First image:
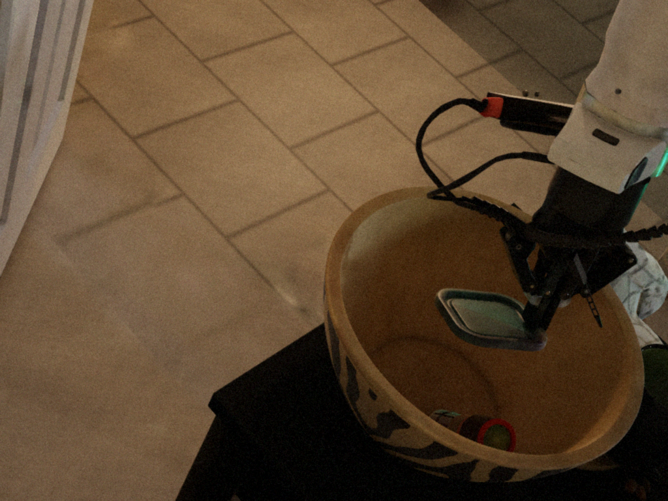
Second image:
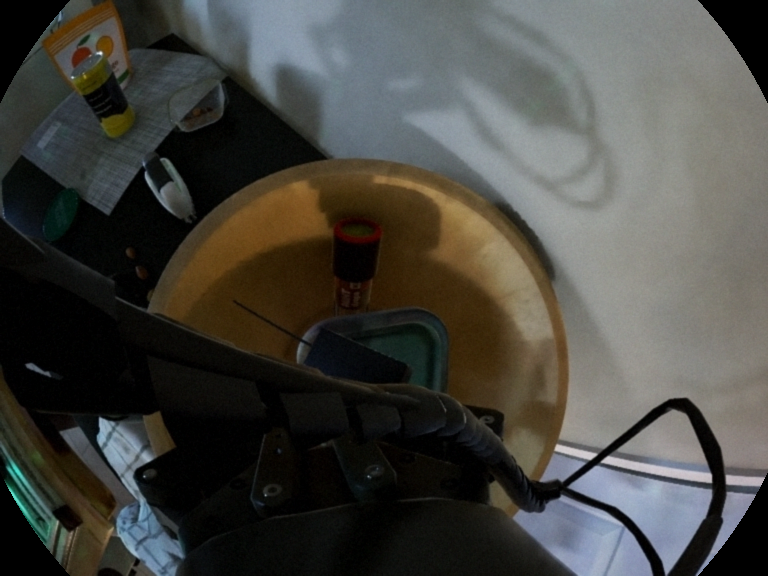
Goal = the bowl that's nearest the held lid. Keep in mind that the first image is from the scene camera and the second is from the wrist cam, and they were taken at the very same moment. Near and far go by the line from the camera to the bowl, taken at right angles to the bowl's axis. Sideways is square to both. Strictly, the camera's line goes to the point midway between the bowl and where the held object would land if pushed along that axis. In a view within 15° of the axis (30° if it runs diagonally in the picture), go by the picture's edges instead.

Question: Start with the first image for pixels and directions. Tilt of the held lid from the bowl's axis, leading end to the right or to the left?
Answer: Right

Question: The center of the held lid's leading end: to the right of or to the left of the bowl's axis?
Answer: Right

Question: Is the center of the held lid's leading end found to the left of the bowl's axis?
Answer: No

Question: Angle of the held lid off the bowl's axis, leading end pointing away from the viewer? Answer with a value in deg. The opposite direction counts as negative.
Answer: -17.3

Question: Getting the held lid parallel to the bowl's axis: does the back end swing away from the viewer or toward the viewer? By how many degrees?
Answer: 17.3° toward
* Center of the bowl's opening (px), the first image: [462, 353]
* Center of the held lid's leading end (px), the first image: [489, 322]
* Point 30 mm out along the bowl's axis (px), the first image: [475, 334]
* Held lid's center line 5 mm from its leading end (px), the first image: [490, 317]
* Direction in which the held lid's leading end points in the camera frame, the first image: [-0.24, 0.88, 0.41]
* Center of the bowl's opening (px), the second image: [366, 376]
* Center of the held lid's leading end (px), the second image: [377, 382]
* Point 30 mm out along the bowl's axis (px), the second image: [375, 380]
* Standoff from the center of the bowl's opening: 5.1 cm
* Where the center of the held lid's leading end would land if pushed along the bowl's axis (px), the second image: [362, 376]
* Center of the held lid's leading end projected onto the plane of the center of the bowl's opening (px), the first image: [465, 354]
